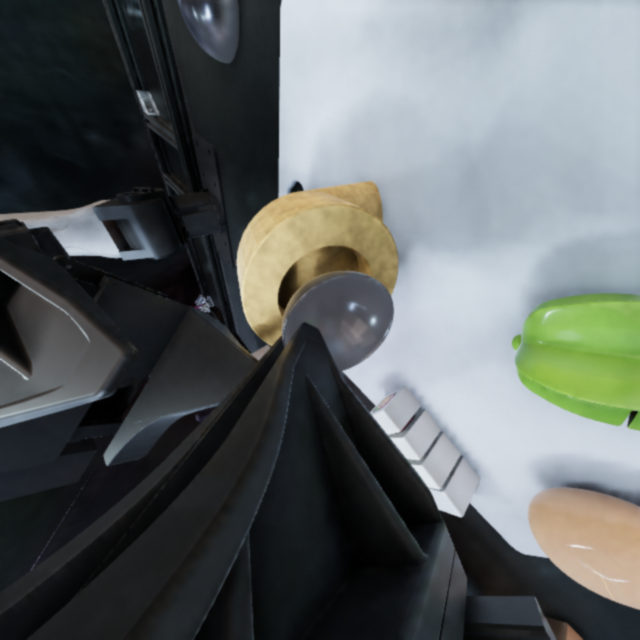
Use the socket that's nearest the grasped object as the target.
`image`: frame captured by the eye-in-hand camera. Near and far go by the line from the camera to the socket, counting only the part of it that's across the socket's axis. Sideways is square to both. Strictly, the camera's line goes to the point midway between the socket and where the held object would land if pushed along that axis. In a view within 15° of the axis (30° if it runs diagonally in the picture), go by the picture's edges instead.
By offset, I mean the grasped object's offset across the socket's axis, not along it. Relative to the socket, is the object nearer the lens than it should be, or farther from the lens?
Farther
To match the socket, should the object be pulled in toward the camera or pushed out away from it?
Pulled in
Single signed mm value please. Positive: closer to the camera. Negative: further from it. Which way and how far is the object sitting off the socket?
-2
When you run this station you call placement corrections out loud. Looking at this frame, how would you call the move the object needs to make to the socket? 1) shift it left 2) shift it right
2
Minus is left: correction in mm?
5 mm
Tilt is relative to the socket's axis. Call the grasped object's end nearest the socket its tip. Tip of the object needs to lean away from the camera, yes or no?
No
